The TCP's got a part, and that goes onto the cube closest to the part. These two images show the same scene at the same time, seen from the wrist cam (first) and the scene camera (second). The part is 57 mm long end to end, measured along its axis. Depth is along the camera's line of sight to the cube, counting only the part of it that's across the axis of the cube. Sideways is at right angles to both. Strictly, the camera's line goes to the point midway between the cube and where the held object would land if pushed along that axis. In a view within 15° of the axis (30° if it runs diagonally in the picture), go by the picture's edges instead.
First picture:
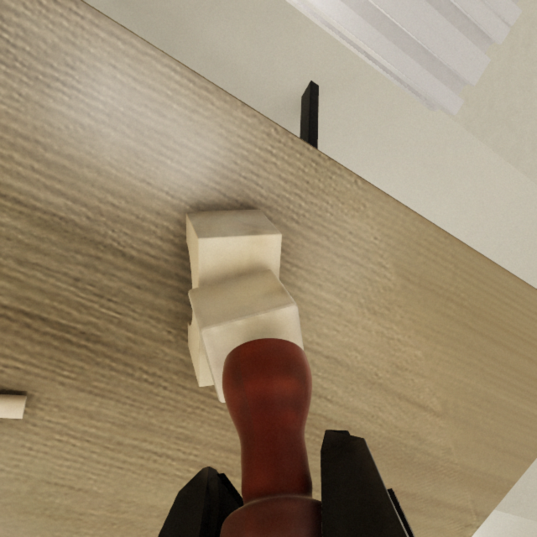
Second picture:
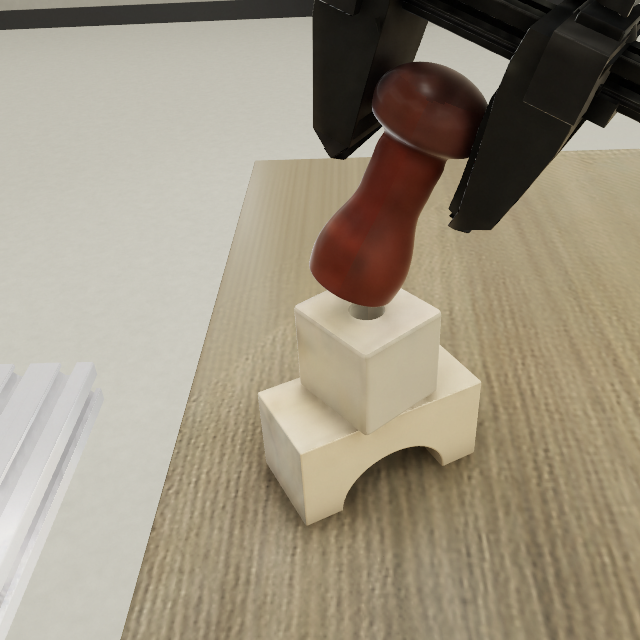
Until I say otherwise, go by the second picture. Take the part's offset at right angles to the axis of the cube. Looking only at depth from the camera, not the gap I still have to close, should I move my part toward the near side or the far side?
Toward the far side.
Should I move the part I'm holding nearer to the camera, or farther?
I should move it farther.
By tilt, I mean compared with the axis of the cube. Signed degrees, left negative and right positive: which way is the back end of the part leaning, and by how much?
+24°
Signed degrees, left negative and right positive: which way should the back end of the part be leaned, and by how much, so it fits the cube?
-24°
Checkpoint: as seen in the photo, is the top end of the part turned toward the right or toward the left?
right
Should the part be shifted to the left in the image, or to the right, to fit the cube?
It should be shifted to the right.
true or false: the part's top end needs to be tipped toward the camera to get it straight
true
